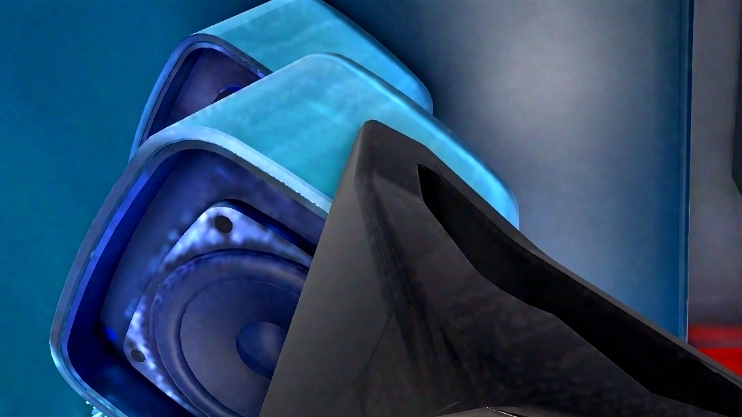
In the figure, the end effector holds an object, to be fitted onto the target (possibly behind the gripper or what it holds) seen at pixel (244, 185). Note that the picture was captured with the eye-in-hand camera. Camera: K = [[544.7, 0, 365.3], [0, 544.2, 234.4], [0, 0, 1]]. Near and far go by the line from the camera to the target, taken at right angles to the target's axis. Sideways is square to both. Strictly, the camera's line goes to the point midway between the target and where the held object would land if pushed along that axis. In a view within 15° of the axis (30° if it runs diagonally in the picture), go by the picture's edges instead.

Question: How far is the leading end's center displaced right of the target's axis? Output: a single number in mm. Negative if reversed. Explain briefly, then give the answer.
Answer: Leading end at [351, 218], target at [244, 185]
Gap along the axis ≈ 6.5 mm
Pushed straight on, it lands at [358, 206]
Its miss has a component of 100.8 px right
Scale that way ≈ 3.42 px/mm
Offset = 100.8 / 3.42 = 29.5 mm
Answer: 29.5
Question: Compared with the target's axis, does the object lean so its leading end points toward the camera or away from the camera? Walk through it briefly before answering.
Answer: If it were straight, the object would be seen about 37° from end-on
It's seen about 30° from end-on
Its tail end leans 37 - 30 = 7° toward the camera, so its leading end points away from the camera
Answer: Away
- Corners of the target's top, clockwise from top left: [189, 4], [411, 185], [286, 318], [112, 187]
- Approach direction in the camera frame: [0.31, -0.53, 0.79]
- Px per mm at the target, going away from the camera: 2.5
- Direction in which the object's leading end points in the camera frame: [0.24, -0.45, 0.86]
